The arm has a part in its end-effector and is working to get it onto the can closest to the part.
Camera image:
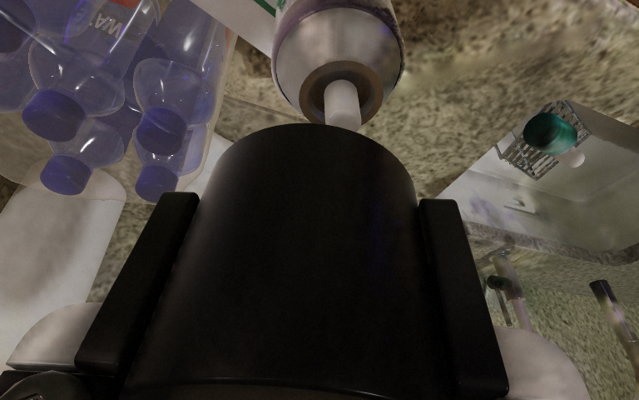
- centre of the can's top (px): [343, 126]
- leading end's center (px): [311, 208]
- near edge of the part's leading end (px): [302, 122]
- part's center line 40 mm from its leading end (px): [293, 379]
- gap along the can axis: 36 mm
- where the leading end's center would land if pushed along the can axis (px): [310, 114]
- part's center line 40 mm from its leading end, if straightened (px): [314, 386]
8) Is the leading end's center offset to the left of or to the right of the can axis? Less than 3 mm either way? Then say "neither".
left
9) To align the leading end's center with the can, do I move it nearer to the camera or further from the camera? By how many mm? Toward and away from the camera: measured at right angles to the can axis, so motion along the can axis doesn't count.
further, 6 mm
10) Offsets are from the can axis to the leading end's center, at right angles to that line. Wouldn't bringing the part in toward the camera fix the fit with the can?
No
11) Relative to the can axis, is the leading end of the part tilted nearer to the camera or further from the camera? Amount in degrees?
further, 7 degrees
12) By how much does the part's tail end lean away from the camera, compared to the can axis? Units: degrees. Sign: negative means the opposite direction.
-7
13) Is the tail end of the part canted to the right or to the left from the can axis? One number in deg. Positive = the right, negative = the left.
-5
